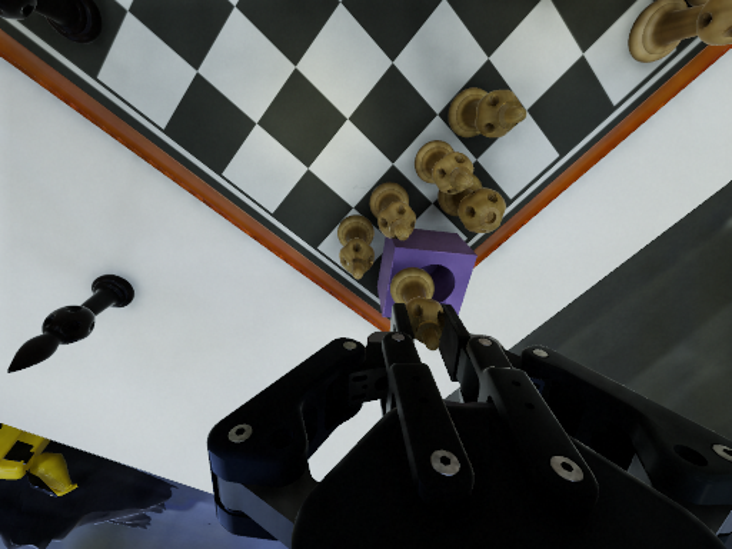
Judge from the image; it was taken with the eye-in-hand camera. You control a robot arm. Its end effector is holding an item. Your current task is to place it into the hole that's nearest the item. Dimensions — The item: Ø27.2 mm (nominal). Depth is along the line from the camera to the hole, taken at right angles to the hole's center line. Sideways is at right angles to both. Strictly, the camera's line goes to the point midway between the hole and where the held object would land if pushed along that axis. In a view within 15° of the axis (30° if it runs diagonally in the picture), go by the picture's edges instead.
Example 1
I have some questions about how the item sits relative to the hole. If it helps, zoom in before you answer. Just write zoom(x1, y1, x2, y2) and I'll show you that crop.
zoom(290, 220, 490, 420)
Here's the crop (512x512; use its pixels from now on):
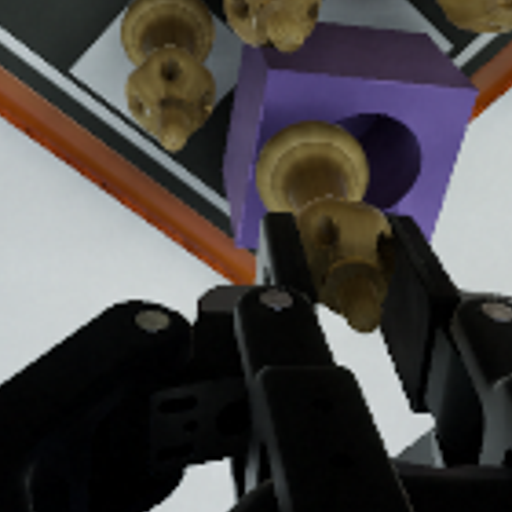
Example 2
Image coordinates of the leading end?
(309, 170)
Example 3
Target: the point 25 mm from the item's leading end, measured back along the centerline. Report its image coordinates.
(325, 213)
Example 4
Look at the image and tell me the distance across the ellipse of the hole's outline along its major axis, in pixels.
120
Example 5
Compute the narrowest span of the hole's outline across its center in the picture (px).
100
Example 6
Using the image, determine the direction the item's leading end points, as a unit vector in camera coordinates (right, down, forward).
[0.00, -0.34, 0.94]
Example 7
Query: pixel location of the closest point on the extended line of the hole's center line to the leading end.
(368, 177)
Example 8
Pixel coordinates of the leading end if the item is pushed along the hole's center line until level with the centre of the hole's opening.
(305, 159)
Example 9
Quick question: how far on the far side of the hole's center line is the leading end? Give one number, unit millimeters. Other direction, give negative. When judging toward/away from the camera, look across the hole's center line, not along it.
-8
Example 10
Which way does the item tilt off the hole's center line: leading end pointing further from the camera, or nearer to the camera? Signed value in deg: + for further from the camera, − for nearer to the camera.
+8
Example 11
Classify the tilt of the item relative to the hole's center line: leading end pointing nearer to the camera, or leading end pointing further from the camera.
Further
